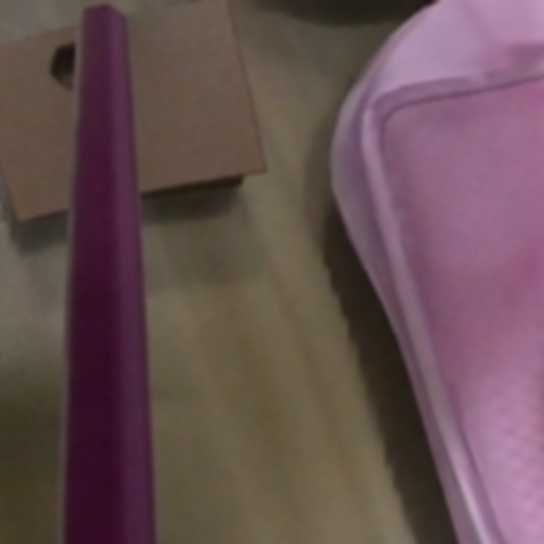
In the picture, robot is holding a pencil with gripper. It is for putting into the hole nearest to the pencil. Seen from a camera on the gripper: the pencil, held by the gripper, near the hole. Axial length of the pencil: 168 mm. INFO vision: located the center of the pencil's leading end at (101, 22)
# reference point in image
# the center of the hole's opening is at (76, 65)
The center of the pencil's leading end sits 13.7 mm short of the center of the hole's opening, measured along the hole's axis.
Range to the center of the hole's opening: 18.1 cm
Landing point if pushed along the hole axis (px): (100, 28)
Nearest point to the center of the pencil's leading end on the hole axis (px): (75, 62)
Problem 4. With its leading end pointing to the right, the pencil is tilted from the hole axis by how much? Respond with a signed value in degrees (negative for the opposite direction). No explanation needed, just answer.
0.5
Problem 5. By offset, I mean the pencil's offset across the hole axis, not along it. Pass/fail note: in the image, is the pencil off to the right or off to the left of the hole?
Off to the right
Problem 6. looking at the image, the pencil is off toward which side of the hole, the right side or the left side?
the right side
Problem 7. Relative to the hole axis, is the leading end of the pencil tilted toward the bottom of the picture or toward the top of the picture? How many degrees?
Up, 25.7 deg
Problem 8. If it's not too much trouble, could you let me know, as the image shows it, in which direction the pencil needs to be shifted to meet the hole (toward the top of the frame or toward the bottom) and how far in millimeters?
Toward the bottom of the frame, 7.6 mm
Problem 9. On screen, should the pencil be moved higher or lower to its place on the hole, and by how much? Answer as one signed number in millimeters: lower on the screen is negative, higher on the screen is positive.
-7.6 mm
